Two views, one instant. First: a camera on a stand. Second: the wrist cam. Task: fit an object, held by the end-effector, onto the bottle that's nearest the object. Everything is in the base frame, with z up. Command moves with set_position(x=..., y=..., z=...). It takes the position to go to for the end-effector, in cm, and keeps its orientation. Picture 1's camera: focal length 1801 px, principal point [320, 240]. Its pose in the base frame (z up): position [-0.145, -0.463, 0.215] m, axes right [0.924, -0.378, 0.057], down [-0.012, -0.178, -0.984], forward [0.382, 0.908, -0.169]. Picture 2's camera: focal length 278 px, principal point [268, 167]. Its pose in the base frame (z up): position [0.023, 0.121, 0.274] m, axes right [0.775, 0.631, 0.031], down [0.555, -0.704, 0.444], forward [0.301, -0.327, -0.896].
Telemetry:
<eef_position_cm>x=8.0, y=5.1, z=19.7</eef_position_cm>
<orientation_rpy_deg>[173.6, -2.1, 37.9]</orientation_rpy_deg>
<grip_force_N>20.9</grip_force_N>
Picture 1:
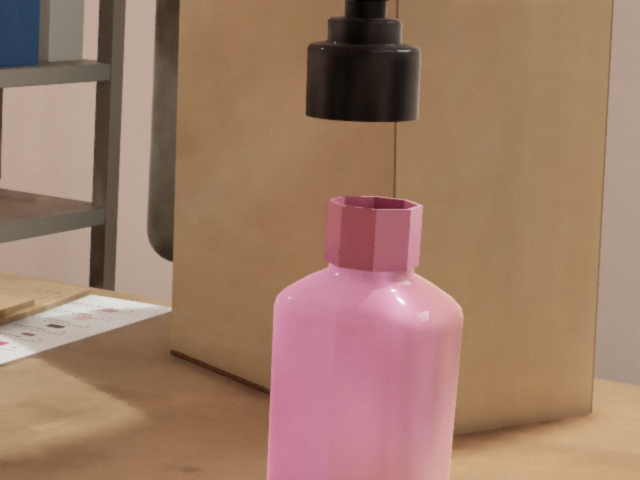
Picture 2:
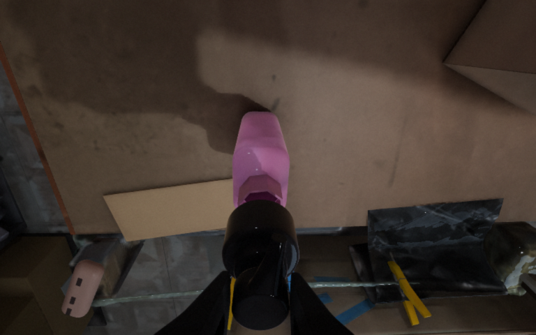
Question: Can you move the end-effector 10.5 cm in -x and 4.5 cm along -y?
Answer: set_position(x=-2.5, y=0.6, z=19.7)
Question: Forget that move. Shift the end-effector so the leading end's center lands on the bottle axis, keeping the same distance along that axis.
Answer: set_position(x=8.4, y=4.6, z=19.7)
